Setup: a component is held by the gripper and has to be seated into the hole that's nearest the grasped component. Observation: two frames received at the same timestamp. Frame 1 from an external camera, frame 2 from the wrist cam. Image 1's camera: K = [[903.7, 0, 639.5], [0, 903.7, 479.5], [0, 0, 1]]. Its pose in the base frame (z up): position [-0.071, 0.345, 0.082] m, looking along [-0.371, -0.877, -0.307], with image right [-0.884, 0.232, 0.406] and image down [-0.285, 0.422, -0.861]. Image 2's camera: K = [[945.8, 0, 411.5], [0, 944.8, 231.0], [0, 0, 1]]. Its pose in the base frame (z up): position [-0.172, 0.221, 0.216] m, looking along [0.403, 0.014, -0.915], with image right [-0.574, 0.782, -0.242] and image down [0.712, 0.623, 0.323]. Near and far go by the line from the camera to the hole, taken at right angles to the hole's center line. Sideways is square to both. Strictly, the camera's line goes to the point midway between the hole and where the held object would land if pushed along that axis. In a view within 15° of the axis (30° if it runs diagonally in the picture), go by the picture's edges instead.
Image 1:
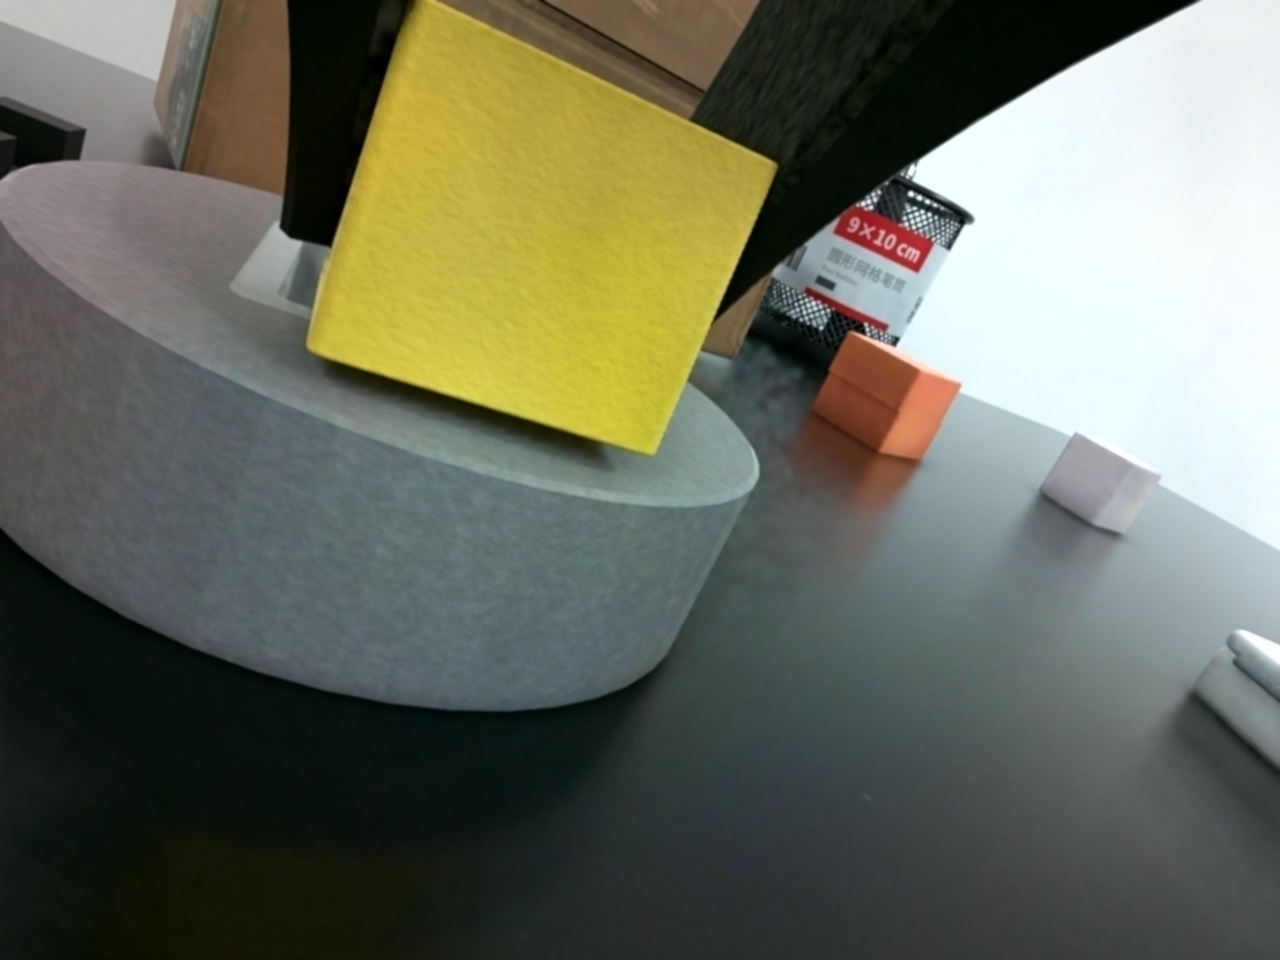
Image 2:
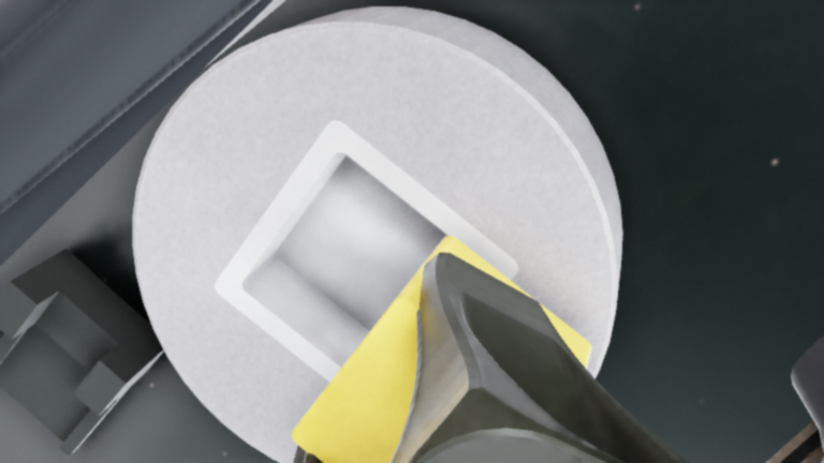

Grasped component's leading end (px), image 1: [475, 361]
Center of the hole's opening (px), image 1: [433, 313]
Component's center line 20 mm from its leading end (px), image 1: [537, 187]
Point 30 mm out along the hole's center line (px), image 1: [514, 94]
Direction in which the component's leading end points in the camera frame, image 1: [-0.38, 0.88, 0.28]
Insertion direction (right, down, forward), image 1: [-0.41, 0.86, 0.31]
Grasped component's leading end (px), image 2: [467, 352]
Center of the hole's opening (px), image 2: [359, 277]
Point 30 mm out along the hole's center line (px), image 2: [306, 344]
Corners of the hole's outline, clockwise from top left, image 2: [339, 148], [490, 268], [378, 396], [238, 286]
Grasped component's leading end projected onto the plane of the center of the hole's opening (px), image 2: [469, 347]
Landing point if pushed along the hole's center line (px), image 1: [467, 380]
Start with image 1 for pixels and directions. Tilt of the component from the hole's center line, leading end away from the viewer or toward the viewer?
Toward
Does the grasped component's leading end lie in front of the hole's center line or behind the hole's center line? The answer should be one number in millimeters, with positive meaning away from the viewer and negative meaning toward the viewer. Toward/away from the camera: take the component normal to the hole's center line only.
-24
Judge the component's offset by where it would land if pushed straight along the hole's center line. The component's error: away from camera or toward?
Toward the camera.
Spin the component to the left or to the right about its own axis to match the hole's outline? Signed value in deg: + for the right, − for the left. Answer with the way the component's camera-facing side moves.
-1
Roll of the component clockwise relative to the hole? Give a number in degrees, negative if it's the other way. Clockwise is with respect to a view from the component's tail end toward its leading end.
-1
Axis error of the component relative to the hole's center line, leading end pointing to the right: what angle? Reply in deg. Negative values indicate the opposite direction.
1
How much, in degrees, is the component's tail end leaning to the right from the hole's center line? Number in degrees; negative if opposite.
-1
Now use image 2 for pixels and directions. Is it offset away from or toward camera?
Away
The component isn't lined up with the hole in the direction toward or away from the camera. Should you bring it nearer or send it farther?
Nearer
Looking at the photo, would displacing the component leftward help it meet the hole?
Yes
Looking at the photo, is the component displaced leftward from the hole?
No
